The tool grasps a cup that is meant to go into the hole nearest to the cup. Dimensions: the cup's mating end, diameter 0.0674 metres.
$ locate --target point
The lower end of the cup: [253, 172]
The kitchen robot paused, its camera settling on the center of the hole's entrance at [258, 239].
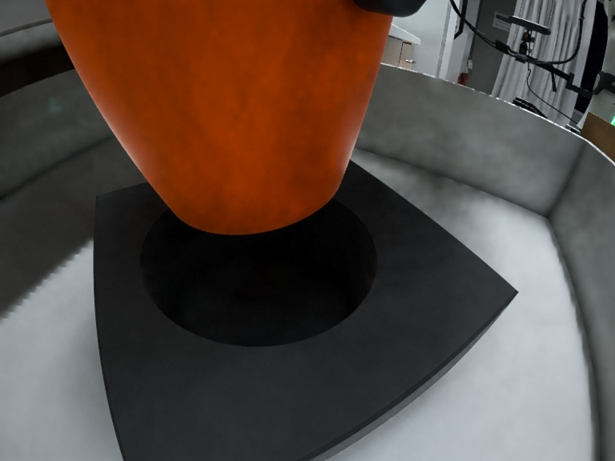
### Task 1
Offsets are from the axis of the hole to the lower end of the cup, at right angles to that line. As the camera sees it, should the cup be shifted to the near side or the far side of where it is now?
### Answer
the near side
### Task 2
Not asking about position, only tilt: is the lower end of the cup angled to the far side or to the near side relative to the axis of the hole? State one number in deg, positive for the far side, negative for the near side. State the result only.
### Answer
6
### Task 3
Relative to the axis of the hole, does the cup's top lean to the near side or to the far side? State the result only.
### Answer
Near side
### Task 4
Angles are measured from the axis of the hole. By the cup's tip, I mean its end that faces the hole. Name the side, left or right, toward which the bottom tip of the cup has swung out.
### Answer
right
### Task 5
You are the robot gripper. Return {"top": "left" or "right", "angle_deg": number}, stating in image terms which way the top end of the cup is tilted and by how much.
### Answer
{"top": "left", "angle_deg": 8}
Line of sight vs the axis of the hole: 49 degrees
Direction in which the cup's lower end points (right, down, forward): [0.03, 0.70, 0.72]
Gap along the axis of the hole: 18.6 mm
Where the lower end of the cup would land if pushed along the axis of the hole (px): [253, 224]
